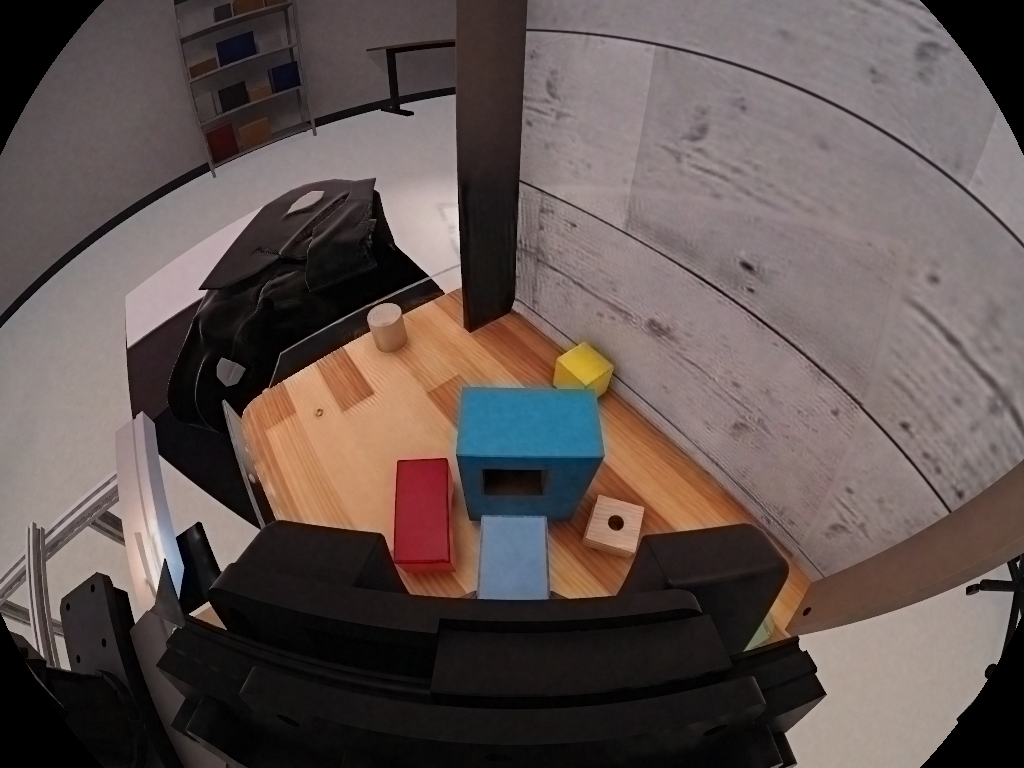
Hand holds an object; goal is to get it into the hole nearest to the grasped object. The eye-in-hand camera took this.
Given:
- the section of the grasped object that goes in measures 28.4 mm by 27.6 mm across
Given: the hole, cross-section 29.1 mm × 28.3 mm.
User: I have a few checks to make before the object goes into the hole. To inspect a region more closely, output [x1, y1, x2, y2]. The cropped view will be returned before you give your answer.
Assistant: [390, 420, 630, 660]
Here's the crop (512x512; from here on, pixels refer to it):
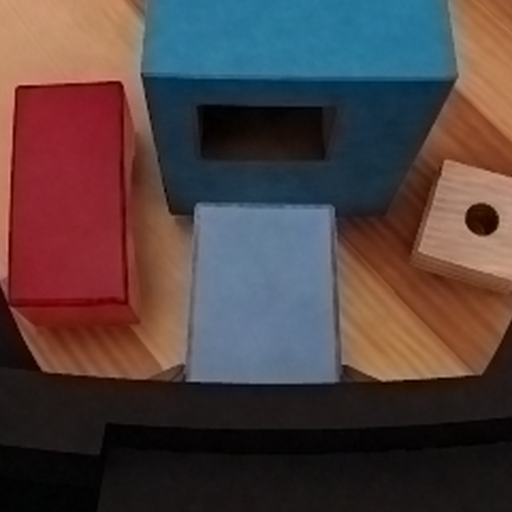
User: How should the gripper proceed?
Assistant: Swing the object's rear end 13° away from the camera, pivoting on its leading end. Move the object 7 mm toward the camera. Then push it straight in.
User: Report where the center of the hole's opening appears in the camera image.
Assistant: (265, 135)
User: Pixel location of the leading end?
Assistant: (263, 234)
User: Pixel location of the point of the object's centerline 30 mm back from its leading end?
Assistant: (262, 365)
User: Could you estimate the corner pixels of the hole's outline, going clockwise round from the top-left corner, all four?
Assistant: (196, 104), (338, 106), (324, 160), (201, 158)
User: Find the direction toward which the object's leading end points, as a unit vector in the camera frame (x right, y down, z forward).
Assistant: [0.01, -0.63, 0.77]
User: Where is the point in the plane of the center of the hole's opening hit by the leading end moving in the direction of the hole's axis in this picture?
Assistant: (263, 147)
